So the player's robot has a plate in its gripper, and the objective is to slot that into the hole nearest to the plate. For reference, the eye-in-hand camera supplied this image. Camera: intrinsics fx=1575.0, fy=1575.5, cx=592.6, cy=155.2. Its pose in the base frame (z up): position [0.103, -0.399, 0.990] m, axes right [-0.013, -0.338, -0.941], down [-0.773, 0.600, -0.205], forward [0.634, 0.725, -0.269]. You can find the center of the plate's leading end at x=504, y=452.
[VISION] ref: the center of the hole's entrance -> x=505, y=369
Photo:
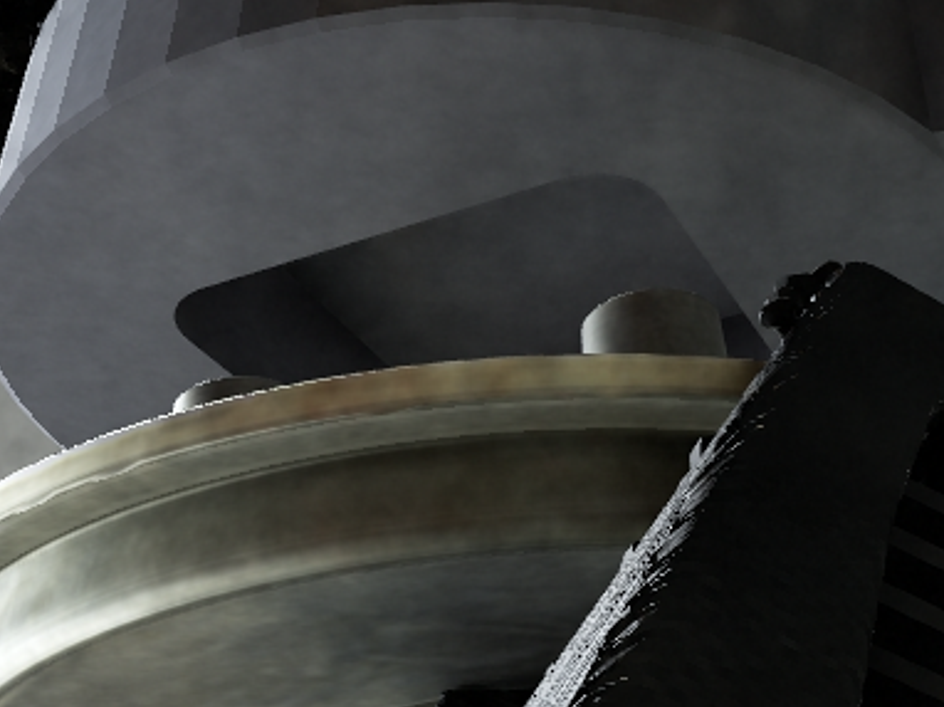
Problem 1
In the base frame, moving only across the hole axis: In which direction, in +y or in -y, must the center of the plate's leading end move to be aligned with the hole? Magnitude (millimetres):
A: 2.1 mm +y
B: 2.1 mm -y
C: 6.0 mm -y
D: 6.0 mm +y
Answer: D
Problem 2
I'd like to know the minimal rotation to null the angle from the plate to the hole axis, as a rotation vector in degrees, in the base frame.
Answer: [0, 5, 1]
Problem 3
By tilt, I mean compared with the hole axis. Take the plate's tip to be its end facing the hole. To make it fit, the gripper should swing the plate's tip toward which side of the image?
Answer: Right
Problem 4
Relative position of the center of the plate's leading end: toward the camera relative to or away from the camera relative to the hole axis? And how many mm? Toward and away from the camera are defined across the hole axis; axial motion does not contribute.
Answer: Toward, 6.2 mm
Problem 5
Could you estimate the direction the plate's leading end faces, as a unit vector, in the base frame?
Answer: [1.00, -0.02, 0.09]
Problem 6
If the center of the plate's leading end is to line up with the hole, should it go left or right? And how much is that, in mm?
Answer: Left, 0.1 mm
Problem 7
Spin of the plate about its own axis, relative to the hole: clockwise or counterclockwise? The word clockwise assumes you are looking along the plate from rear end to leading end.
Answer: Clockwise
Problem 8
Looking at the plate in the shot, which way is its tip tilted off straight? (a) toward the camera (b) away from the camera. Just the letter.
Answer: a
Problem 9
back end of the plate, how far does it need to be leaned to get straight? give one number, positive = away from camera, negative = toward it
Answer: -3°
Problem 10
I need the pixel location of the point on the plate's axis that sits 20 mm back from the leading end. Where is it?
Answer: x=516, y=649
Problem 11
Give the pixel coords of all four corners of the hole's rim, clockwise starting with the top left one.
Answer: x=145, y=305, x=633, y=157, x=824, y=425, x=414, y=522
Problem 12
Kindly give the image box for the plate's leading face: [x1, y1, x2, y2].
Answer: [149, 272, 793, 584]
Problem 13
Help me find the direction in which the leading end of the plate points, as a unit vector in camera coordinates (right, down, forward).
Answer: [-0.09, -0.80, 0.59]
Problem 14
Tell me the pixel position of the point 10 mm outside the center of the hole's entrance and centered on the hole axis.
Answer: x=503, y=451
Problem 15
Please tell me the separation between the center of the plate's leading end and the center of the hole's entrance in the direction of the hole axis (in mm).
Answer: 13.4 mm
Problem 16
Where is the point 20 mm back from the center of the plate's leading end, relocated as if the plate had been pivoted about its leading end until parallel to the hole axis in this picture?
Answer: x=500, y=646
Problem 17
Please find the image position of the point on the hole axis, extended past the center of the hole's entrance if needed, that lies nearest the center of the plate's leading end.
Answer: x=503, y=481
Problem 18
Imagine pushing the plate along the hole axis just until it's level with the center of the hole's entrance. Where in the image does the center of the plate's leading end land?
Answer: x=507, y=338
